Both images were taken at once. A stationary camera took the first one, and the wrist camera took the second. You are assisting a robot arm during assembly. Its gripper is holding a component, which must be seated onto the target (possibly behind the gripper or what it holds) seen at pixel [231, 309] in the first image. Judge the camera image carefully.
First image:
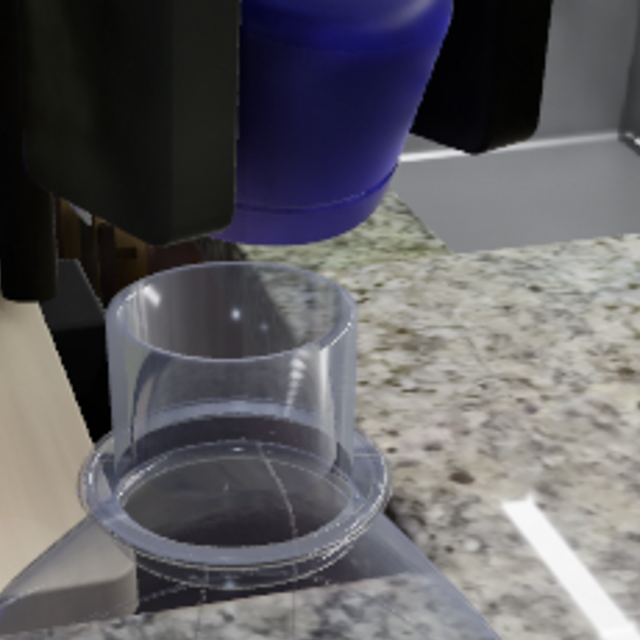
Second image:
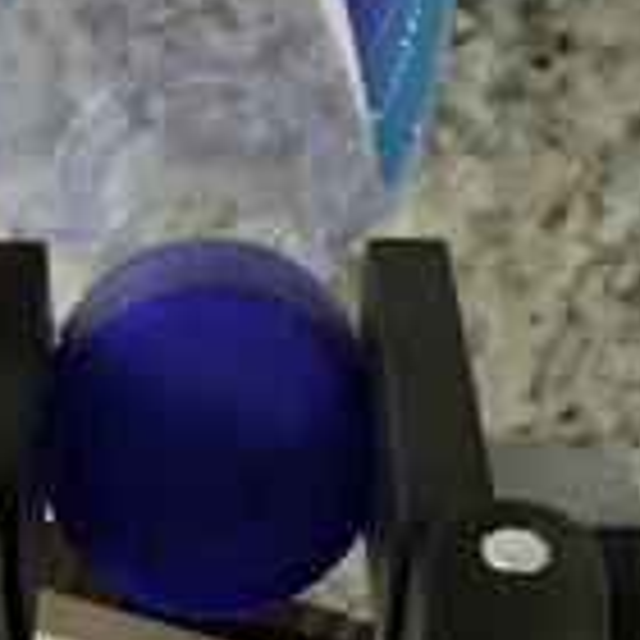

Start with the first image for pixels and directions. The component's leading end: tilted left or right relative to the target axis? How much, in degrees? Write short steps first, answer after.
Leading end at [231, 138]
10 mm back along its center line: [258, 47]
If it were straight, that would be at [230, 31]
The difference has a component of 27.5 px right
At about 11.12 px/mm, that's 27.5 / 11.12 = 2.5 mm
Its rear end leans asin(2.5 / 10) = 14° that way, so its leading end points left
So: left, 14°
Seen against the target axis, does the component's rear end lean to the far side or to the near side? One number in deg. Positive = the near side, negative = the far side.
18
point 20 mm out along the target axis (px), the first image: [229, 112]
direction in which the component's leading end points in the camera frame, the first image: [-0.21, 0.63, 0.74]
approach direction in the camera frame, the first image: [0.03, 0.85, 0.52]
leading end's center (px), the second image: [208, 392]
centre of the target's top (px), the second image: [207, 285]
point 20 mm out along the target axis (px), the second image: [212, 408]
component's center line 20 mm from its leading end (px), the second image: [211, 458]
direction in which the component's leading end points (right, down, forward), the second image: [0.05, -0.24, 0.97]
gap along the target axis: 17.4 mm
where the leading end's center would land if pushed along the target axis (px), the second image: [204, 286]
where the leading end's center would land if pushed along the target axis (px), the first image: [233, 308]
